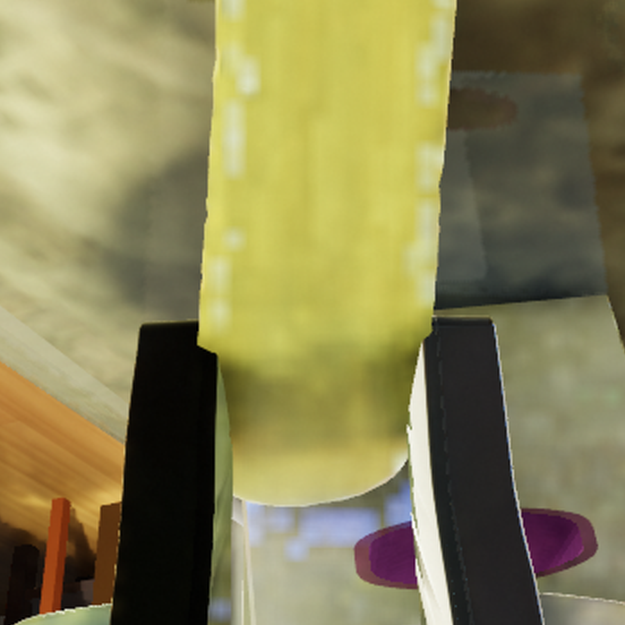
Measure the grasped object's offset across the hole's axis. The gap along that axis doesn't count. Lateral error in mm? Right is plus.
-21.4 mm
